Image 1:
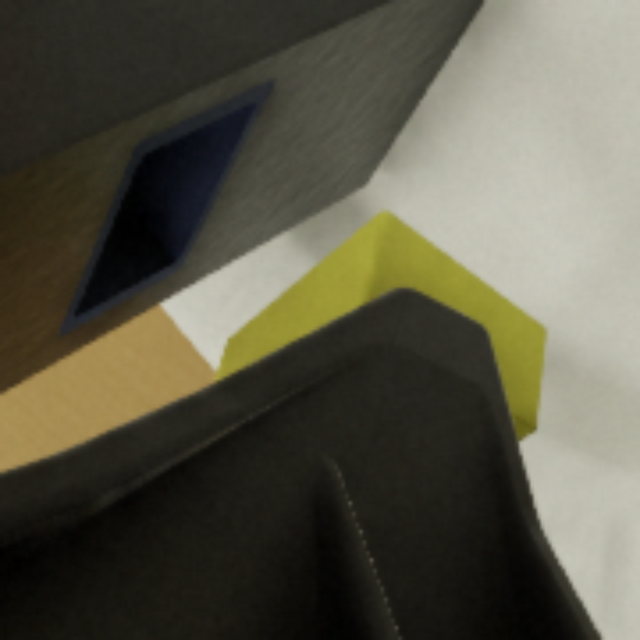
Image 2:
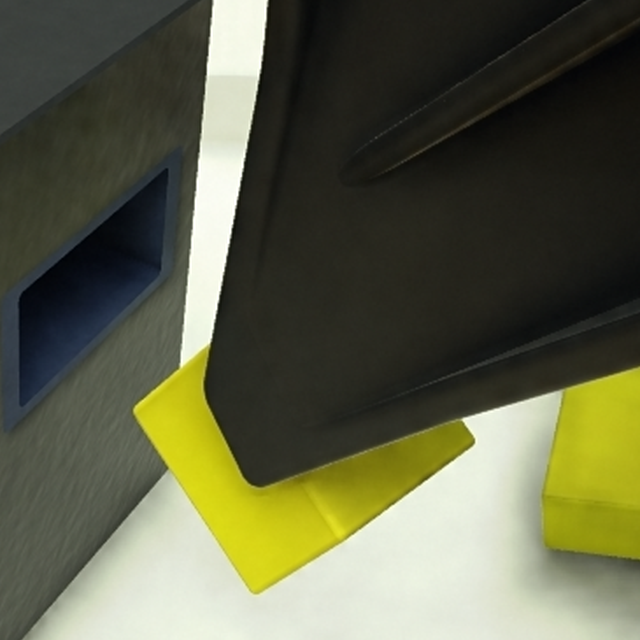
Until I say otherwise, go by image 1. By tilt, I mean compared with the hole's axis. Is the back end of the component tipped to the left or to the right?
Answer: right

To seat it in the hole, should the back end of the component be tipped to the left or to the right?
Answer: left

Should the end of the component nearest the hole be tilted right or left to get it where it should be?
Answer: right

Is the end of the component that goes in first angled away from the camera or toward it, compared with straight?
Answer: toward

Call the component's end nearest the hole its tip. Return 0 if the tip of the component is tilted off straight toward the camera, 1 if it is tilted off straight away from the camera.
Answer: 0

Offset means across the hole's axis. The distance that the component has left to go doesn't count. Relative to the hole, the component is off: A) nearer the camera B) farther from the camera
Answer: A

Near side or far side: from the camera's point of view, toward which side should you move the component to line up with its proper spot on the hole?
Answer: Far side

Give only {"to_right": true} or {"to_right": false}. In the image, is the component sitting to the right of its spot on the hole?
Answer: {"to_right": true}
